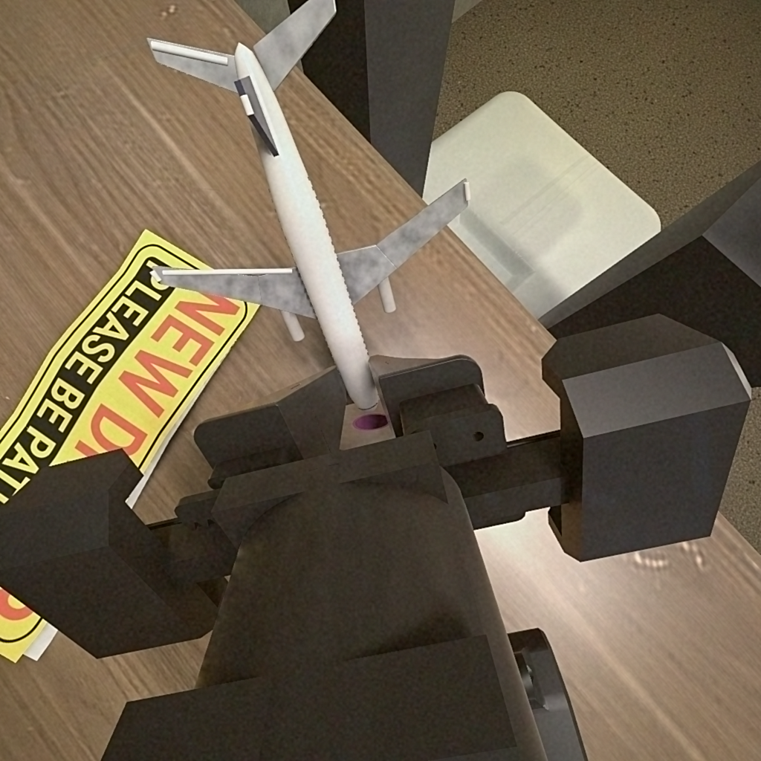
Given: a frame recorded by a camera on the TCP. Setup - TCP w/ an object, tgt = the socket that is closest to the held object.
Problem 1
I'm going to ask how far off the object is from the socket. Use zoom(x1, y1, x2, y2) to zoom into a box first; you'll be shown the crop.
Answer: zoom(300, 310, 440, 450)
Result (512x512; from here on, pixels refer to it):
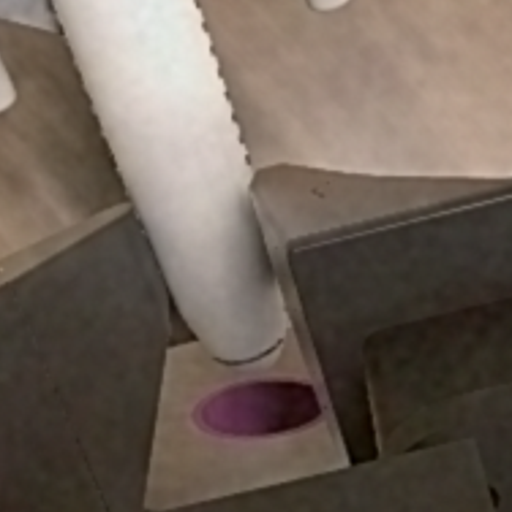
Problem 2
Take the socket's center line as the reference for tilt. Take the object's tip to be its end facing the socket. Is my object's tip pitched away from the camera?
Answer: Yes.
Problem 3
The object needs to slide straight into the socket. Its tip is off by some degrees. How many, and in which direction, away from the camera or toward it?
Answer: 17.6 degrees, away from the camera.
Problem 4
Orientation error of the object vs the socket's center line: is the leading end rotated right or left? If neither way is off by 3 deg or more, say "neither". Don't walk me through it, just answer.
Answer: Right
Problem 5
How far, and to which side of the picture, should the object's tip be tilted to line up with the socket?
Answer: 10.5° to the left
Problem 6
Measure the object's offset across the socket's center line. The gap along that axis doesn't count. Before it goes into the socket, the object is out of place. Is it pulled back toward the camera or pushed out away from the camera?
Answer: Pushed out
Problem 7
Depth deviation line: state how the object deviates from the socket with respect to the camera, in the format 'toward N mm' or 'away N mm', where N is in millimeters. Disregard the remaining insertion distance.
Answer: away 4 mm
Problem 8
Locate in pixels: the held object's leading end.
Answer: (258, 367)
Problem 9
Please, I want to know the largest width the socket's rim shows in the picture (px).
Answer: 127 px
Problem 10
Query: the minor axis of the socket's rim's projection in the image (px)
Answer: 53 px
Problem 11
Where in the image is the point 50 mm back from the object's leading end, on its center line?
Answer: (144, 64)
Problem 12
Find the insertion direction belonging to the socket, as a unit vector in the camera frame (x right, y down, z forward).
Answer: [0.10, 0.94, 0.31]
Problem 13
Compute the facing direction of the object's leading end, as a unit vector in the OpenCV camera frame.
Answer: [0.25, 0.77, 0.58]
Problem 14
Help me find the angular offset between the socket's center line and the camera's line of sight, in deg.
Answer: 65.5 deg
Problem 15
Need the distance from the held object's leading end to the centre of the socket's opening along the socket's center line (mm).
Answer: 4 mm
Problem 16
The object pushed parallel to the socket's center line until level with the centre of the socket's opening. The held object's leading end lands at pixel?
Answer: (261, 394)
